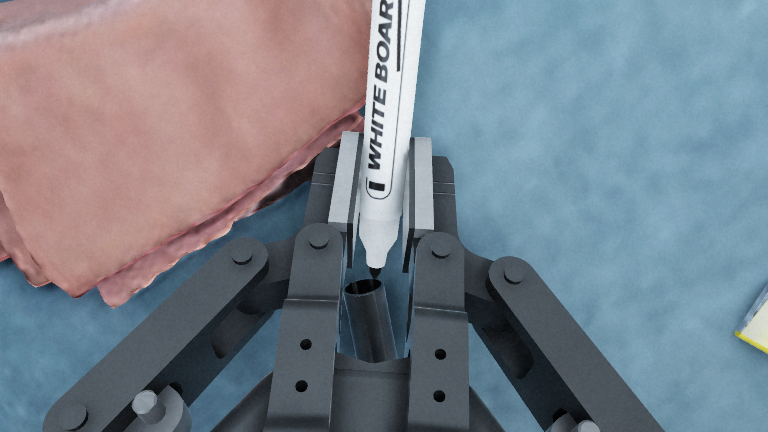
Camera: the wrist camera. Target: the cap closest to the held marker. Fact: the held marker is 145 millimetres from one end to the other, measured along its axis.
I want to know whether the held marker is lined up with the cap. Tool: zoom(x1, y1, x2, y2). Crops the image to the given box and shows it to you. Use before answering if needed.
zoom(280, 180, 420, 320)
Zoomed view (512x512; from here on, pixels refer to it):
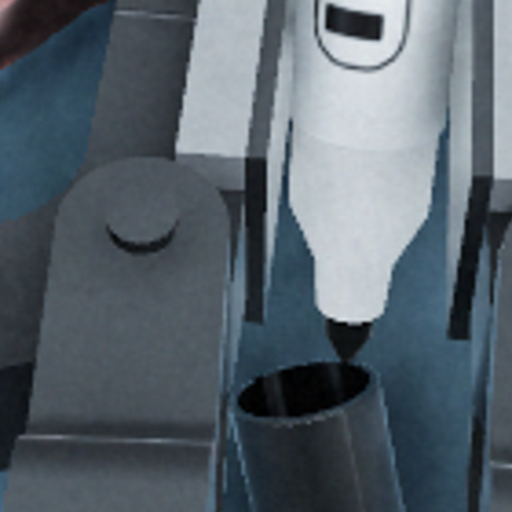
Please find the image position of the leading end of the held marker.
x=346, y=356
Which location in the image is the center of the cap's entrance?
x=303, y=389
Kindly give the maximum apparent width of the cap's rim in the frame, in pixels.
135
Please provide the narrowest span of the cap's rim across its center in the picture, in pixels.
50
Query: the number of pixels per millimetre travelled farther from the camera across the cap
3.8
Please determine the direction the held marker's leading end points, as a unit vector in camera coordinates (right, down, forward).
[-0.08, 0.88, 0.47]
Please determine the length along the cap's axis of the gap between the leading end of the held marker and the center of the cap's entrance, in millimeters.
4
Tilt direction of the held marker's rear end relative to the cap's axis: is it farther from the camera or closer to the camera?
Closer
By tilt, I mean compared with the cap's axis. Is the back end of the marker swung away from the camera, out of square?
No
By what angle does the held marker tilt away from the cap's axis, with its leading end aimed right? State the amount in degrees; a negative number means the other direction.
-13
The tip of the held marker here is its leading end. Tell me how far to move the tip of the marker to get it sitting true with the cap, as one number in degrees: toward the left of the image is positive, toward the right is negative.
-13°
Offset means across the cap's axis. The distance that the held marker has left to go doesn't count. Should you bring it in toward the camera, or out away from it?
Out away from it
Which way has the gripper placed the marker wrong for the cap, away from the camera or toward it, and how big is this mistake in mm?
Toward the camera, 3 mm.
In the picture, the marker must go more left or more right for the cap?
More left
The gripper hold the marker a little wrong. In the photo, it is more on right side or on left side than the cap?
Right side
